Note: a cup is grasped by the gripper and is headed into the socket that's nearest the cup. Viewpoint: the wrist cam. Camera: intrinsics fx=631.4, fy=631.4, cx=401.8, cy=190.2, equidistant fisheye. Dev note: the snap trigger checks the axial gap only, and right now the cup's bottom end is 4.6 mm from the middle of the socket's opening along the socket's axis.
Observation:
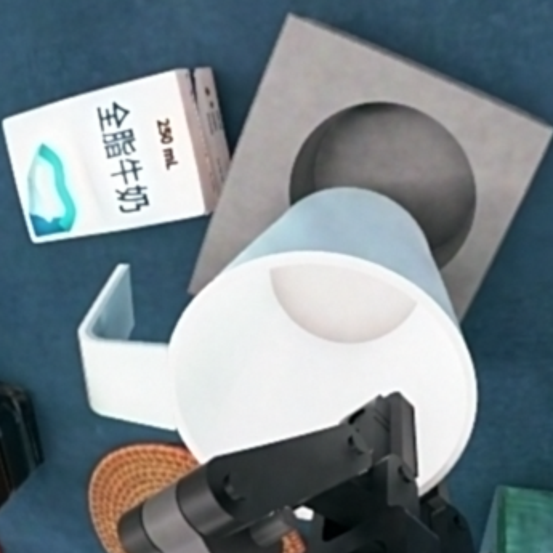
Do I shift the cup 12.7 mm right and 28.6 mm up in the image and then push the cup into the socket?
Not yet. Tilt the cup's tail end 7.5° left, pivoting on its leading end. Then make that move, and guide it straight in.
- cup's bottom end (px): [347, 269]
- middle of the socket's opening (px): [380, 197]
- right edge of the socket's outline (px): [476, 199]
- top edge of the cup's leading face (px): [345, 187]
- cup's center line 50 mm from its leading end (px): [335, 320]
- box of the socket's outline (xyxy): [289, 101, 476, 287]
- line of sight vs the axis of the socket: 14.8°
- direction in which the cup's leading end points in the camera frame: [-0.01, -0.21, 0.98]
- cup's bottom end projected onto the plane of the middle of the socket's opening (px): [349, 266]
